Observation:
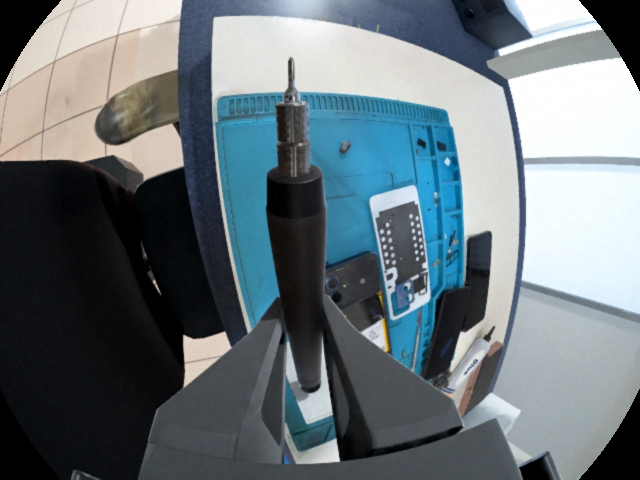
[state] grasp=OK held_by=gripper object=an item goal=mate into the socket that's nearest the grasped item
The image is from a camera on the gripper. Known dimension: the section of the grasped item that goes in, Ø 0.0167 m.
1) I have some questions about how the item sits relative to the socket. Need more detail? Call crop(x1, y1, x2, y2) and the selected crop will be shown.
crop(260, 320, 360, 420)
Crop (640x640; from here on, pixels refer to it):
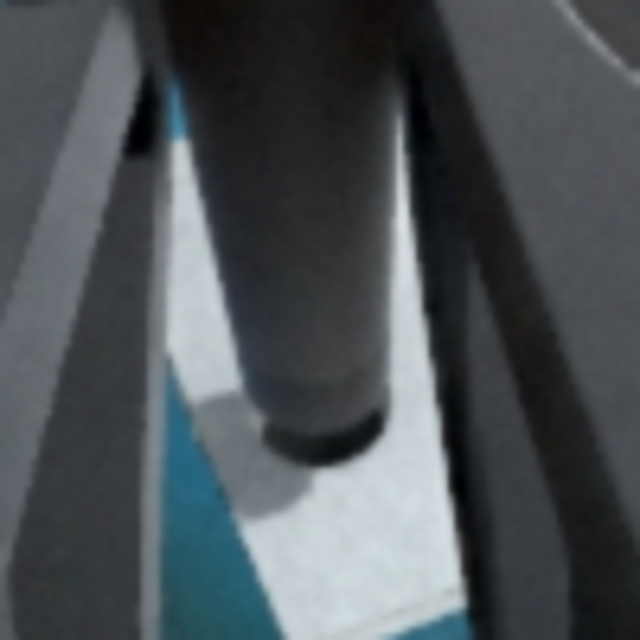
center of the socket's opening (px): (319, 400)
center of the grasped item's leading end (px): (315, 369)
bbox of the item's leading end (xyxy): [240, 304, 390, 437]
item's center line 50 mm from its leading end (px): (297, 175)
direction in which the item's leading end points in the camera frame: [-0.01, 0.79, 0.61]
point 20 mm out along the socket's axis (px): (314, 364)
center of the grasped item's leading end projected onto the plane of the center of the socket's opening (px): (319, 403)
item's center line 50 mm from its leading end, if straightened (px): (298, 237)
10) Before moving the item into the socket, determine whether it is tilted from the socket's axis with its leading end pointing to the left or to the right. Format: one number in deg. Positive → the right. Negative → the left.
0
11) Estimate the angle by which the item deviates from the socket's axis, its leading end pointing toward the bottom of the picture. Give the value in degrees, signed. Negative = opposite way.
+7
